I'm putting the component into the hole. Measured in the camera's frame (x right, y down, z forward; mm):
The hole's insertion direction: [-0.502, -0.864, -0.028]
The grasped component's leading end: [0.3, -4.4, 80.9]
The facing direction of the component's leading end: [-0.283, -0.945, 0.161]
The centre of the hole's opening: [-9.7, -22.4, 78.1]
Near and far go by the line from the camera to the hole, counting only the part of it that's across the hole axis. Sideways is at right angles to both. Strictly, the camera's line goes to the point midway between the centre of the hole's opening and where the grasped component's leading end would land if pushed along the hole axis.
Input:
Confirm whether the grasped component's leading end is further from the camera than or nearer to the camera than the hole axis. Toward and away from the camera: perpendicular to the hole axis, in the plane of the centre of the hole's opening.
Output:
further

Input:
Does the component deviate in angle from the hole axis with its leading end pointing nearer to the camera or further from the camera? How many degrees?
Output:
further, 12°

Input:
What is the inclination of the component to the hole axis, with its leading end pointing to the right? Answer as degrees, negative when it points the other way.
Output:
13

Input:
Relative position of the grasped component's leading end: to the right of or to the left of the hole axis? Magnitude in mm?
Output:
left, 0.5 mm
